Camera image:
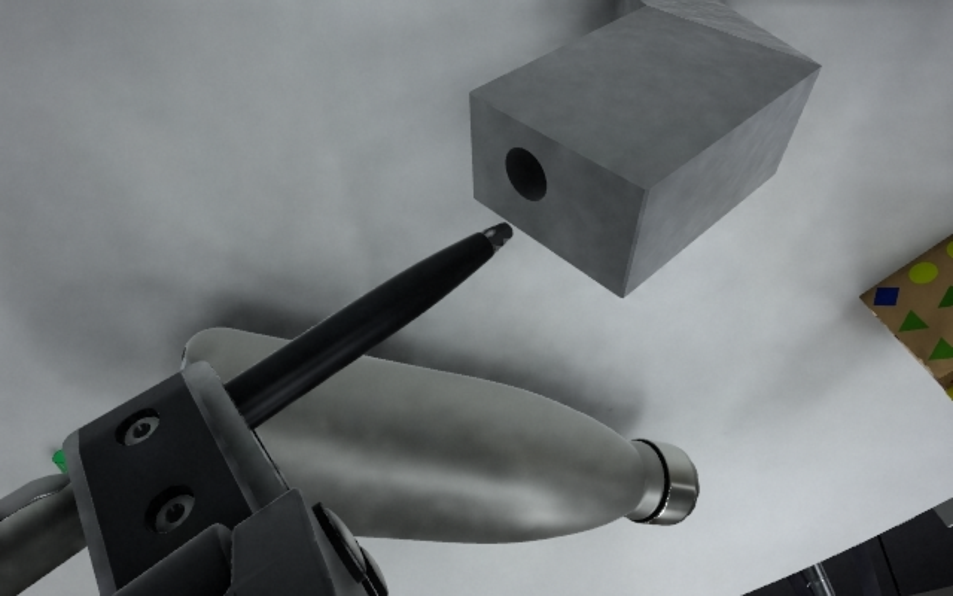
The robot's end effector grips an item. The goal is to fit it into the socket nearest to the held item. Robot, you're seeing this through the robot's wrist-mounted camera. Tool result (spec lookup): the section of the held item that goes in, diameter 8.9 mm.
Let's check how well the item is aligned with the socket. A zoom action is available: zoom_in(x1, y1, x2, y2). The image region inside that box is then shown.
zoom_in(360, 70, 640, 350)
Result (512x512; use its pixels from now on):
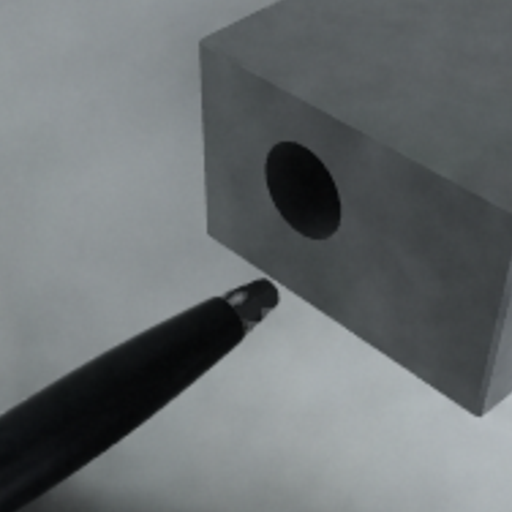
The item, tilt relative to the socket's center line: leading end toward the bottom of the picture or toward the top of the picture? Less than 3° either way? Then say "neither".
neither
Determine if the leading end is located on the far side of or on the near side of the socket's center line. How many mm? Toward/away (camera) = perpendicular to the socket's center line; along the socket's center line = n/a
1 mm to the near side
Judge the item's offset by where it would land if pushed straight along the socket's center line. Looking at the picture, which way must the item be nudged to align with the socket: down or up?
Up
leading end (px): [271, 290]
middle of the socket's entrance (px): [302, 191]
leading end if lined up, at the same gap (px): [233, 233]
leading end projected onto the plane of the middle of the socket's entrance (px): [338, 246]
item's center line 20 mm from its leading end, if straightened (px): [132, 380]
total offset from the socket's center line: 8 mm
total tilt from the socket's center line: 1°
